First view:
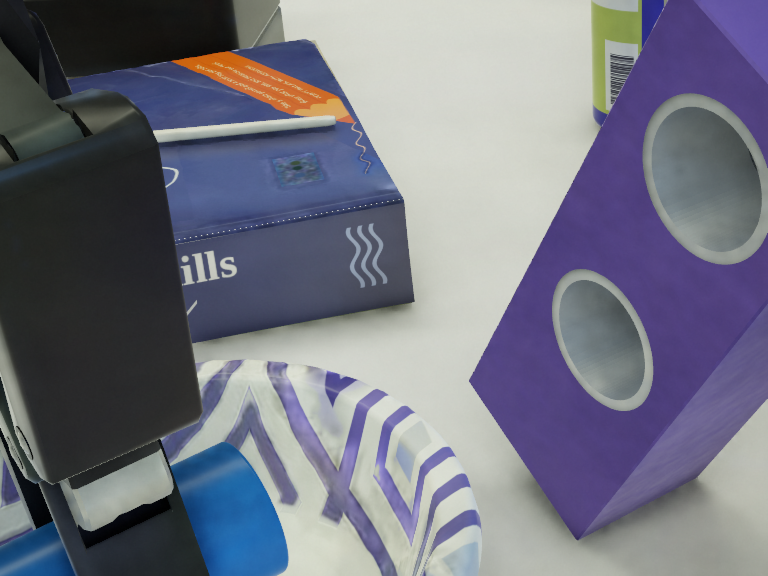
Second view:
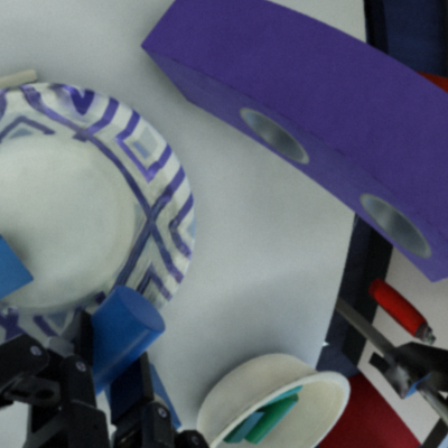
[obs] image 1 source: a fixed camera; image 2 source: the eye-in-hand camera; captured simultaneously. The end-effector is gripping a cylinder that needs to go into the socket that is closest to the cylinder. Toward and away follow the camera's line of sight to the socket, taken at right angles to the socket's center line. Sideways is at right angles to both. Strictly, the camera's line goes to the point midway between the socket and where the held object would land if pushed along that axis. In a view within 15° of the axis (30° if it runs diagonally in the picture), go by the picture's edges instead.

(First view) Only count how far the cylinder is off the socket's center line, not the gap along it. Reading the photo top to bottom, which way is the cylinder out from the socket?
Toward the bottom

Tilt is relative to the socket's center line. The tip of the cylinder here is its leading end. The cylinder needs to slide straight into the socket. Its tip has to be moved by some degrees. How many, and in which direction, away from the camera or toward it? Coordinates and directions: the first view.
4 degrees, away from the camera.

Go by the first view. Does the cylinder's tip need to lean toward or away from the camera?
It needs to lean away from the camera.

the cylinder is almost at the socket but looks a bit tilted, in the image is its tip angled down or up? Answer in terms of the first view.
its tip is angled up.

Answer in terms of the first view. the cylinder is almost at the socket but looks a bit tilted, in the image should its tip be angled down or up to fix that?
its tip should be angled down.

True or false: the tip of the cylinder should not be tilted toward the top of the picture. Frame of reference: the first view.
True
